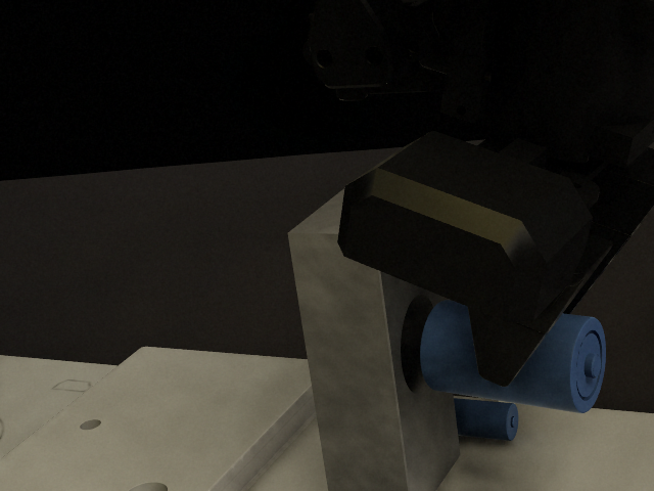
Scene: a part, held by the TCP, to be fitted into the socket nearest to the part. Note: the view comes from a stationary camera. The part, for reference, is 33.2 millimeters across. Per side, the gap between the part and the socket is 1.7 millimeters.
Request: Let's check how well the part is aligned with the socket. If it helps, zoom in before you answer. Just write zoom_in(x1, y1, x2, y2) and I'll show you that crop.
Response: zoom_in(324, 160, 654, 490)
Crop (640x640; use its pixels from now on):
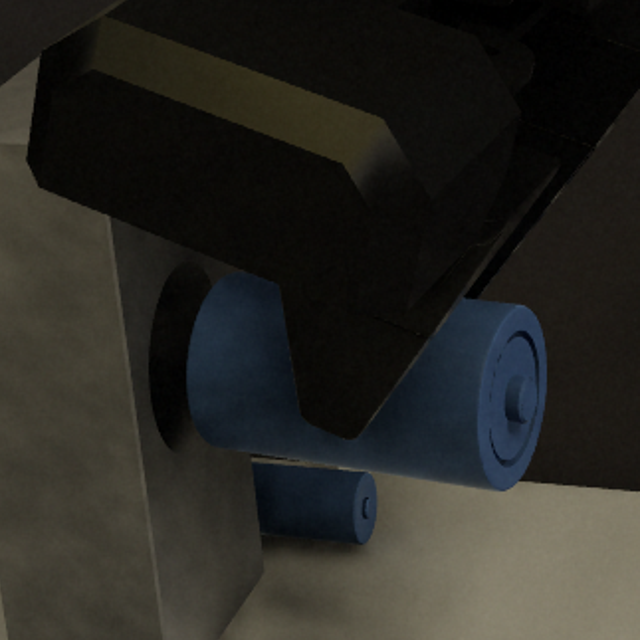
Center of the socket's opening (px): (186, 357)
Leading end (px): (224, 359)
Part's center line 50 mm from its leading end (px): (472, 393)
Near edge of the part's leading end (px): (183, 356)
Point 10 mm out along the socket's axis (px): (235, 360)
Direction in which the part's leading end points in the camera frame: [-0.84, -0.08, 0.53]
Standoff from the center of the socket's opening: 7.6 mm
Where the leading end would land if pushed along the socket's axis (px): (187, 356)
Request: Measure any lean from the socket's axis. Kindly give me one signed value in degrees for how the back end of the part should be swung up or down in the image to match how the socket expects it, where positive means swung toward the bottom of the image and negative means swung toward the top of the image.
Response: -4°
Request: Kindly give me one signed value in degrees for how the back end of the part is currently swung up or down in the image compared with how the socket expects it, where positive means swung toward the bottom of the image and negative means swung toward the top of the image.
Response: +4°
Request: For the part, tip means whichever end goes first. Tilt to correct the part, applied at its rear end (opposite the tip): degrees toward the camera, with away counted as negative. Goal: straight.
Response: -6°
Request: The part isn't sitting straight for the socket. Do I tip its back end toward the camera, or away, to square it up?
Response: Away
